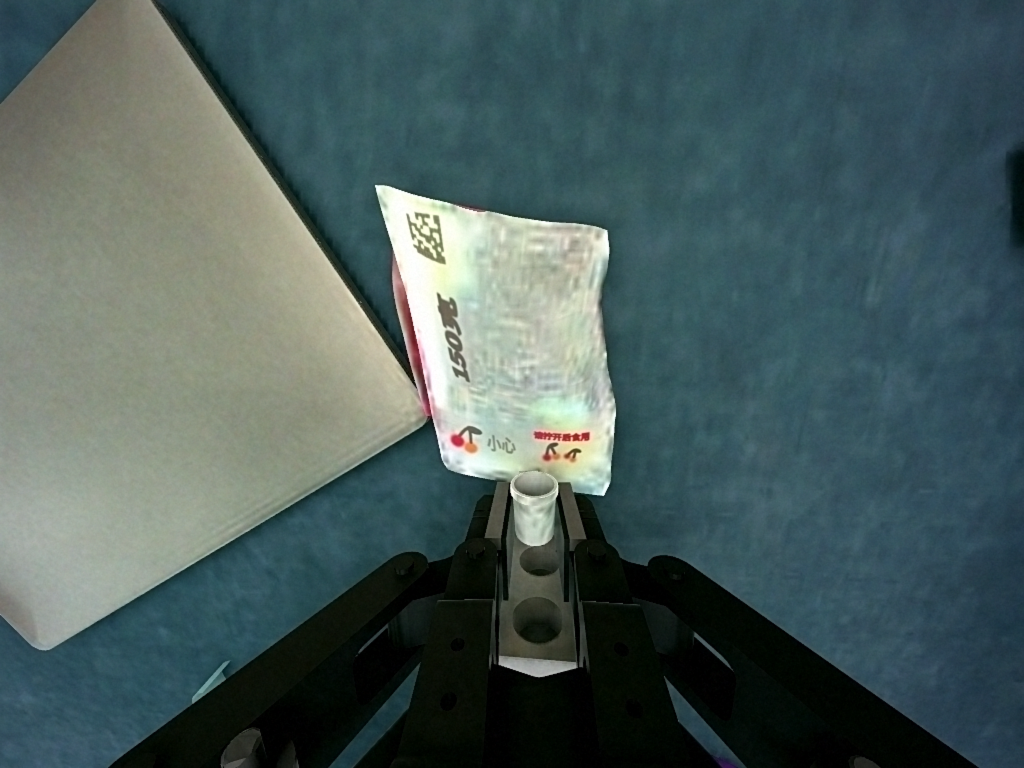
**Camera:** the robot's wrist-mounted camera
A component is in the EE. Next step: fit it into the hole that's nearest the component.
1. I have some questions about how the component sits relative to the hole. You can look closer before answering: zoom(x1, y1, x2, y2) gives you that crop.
zoom(420, 440, 680, 700)
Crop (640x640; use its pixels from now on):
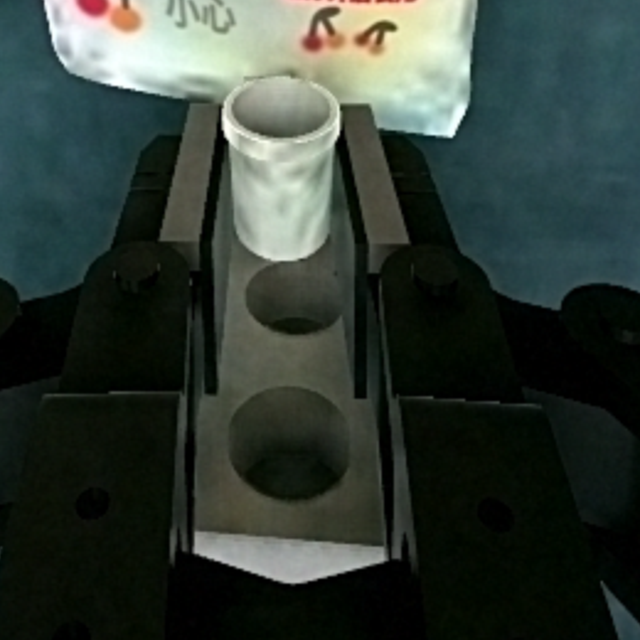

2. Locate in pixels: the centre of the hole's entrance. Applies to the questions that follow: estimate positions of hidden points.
[289, 439]

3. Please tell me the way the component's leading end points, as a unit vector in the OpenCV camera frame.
[0.03, 0.96, 0.28]

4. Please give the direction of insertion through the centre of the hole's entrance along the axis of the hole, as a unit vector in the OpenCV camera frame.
[0.04, 0.98, 0.20]

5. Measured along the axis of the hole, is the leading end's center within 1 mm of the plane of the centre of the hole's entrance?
no

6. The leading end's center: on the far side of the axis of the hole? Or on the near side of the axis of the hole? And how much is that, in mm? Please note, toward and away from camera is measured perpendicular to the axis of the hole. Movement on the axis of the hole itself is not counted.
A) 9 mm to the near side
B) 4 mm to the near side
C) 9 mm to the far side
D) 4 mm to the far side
C

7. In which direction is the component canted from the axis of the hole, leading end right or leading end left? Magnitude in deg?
1 degree left

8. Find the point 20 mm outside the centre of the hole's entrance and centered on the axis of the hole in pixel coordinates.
[285, 324]

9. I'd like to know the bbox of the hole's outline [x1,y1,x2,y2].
[226, 386, 352, 501]

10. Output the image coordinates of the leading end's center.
[282, 230]

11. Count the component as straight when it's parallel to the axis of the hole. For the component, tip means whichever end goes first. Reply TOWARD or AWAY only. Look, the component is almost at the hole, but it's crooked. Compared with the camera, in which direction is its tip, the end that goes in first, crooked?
AWAY

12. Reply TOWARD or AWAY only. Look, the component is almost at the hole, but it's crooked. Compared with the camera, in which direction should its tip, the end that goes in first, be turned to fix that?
TOWARD

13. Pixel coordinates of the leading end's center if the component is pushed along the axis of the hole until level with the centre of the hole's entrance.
[287, 388]

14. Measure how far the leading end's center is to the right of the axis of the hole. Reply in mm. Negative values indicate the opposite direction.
0

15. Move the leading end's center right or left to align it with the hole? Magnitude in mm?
0 mm

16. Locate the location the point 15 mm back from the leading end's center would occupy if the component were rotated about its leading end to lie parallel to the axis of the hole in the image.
[279, 142]
